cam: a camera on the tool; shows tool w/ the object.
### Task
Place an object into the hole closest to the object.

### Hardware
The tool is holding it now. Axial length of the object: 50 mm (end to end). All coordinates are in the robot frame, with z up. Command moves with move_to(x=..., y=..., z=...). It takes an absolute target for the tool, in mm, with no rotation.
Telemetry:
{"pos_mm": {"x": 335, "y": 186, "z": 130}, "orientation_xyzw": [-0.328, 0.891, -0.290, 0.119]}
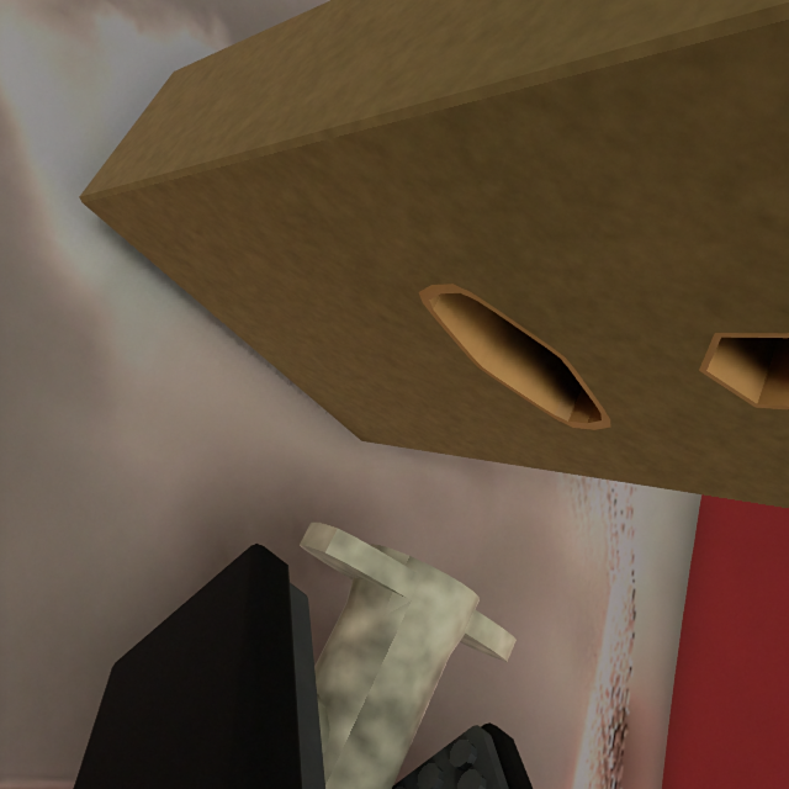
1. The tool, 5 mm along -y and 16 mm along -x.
move_to(x=319, y=181, z=130)
